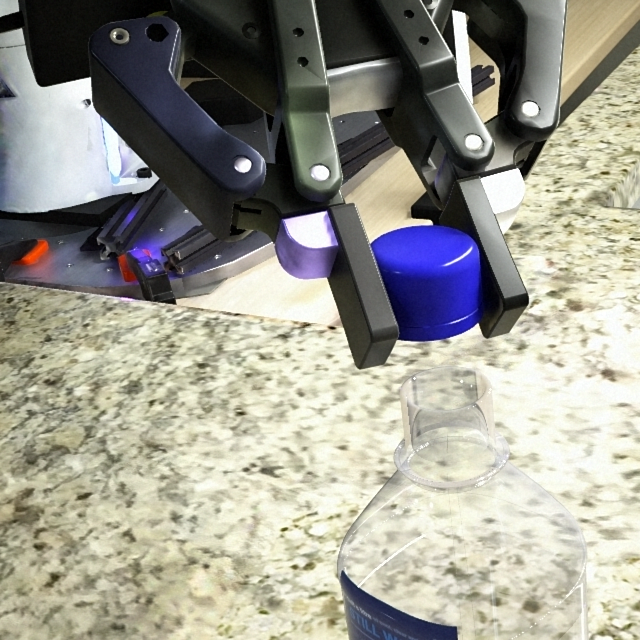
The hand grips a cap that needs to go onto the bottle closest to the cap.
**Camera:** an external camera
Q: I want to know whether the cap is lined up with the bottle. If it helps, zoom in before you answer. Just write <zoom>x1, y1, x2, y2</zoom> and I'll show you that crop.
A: <zoom>260, 130, 640, 510</zoom>
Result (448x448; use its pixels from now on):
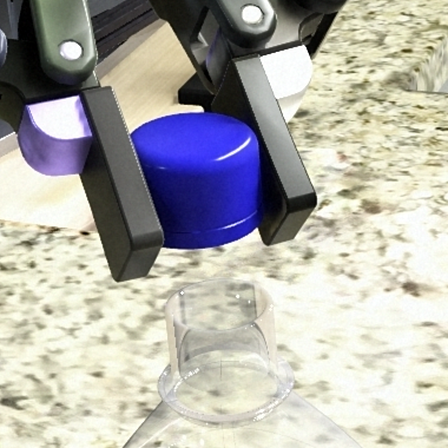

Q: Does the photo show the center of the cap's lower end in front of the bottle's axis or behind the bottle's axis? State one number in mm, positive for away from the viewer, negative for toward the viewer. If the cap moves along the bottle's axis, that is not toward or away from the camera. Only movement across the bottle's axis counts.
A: -10.3

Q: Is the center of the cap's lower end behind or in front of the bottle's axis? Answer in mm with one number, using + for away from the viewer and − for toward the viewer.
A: -10.3

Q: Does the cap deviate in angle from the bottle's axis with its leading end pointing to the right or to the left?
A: left

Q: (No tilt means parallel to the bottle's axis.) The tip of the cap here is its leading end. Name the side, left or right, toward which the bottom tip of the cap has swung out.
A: left

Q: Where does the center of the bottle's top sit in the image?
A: [218, 305]

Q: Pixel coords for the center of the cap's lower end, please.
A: [194, 217]

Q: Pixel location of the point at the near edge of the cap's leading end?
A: [196, 250]

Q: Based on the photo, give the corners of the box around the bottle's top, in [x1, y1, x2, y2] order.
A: [164, 278, 273, 334]

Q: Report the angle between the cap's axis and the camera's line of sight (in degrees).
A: 63

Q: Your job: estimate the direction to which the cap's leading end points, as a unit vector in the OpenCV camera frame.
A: [0.09, 0.89, 0.45]

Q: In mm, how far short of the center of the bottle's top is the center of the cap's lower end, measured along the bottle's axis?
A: 28.6 mm

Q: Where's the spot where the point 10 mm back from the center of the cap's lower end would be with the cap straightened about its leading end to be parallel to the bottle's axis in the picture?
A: [190, 176]

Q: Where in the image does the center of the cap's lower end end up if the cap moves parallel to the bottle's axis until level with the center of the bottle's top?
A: [205, 330]

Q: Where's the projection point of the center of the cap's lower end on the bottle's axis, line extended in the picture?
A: [208, 195]

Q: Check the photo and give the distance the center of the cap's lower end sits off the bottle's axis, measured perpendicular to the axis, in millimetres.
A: 10.9
